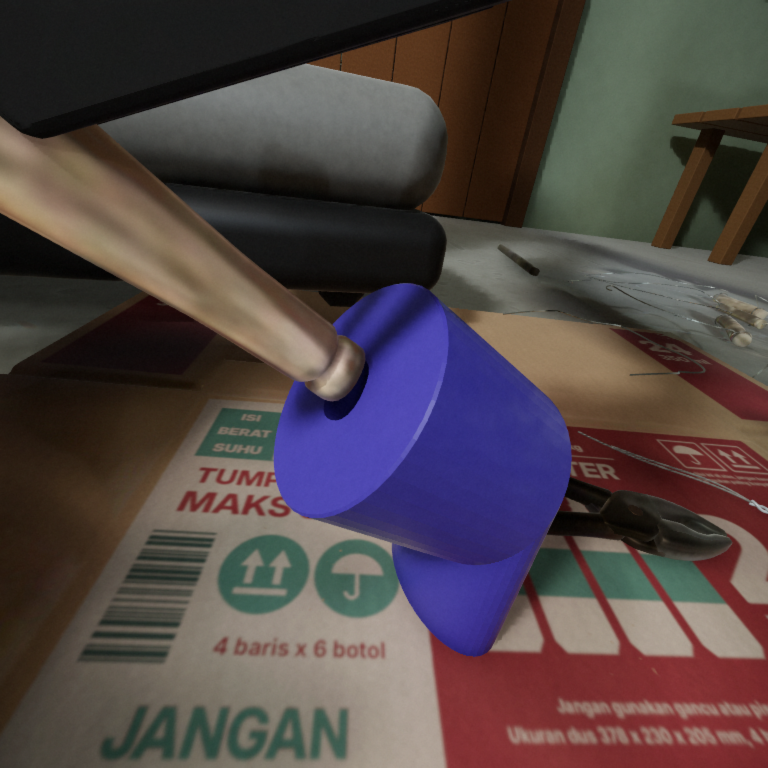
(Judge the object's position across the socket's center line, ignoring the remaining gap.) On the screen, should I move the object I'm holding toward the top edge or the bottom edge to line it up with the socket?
bottom

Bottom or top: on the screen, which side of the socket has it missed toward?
top

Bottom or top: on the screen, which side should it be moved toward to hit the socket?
bottom

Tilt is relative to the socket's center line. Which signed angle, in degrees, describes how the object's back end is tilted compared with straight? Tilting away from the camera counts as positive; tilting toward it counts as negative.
-8°

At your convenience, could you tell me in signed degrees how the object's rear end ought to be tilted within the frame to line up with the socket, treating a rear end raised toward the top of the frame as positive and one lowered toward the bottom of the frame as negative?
-3°

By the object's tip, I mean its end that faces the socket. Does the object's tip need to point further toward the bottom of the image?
No
